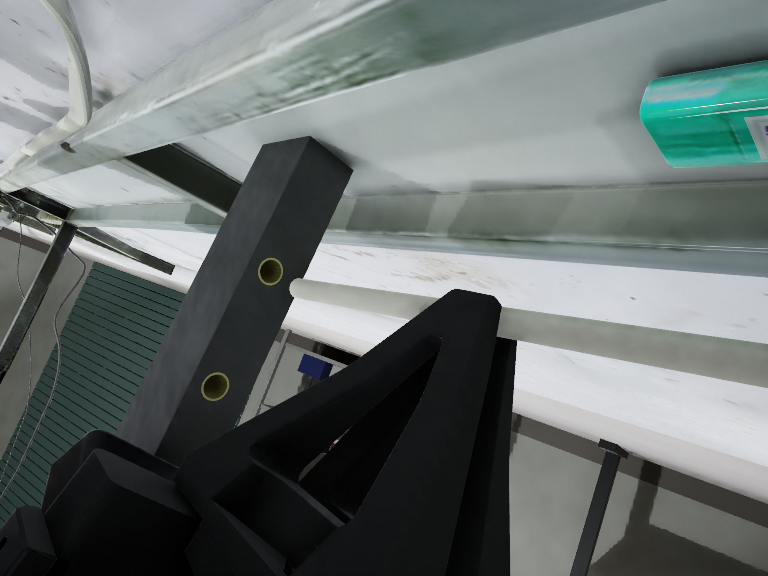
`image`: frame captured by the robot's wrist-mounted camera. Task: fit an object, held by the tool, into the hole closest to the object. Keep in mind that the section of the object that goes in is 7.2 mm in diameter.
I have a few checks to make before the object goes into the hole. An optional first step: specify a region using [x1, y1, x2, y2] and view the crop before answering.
[210, 180, 370, 340]
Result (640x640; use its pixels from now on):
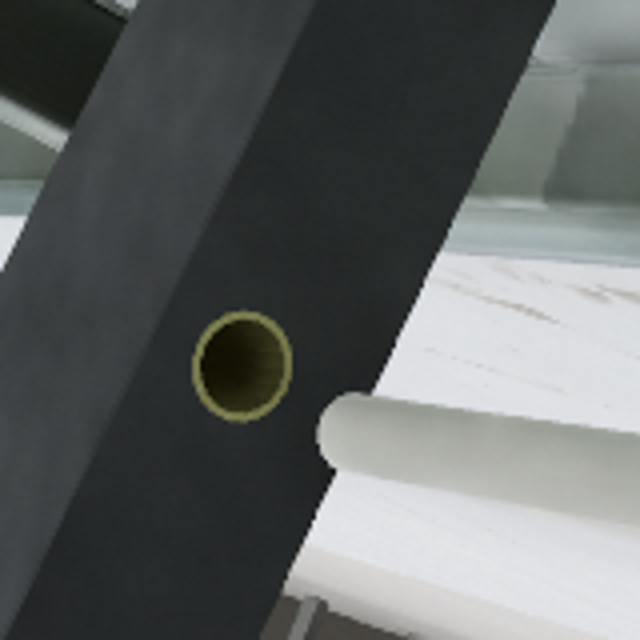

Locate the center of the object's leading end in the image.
[348, 432]

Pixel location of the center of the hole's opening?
[243, 366]

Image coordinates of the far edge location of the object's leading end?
[382, 438]

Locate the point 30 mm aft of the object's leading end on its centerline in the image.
[553, 465]

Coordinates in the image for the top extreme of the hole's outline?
[252, 319]

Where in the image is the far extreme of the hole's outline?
[284, 375]

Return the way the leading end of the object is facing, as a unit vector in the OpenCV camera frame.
[-0.66, -0.09, 0.75]

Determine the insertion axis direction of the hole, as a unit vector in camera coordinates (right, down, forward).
[-0.64, -0.11, 0.76]

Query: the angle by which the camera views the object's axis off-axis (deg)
33°

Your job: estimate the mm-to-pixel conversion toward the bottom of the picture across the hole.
9.8

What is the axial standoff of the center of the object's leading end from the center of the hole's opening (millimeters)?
31.4 mm

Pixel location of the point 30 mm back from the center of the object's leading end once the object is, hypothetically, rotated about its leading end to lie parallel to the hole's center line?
[547, 475]

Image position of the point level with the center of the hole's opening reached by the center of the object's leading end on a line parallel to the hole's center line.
[185, 396]

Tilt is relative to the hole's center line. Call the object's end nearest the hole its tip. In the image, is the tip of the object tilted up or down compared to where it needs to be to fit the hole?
down

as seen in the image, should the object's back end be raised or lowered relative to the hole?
it should be lowered.

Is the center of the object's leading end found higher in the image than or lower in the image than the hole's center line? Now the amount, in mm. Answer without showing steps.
lower, 4.1 mm

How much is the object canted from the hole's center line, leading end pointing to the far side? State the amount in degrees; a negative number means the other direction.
-1

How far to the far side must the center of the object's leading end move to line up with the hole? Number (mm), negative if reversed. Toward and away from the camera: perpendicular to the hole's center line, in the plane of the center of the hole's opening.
5.6

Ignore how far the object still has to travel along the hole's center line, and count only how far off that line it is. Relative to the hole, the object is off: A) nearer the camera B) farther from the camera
A

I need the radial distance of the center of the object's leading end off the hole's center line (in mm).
7.0 mm
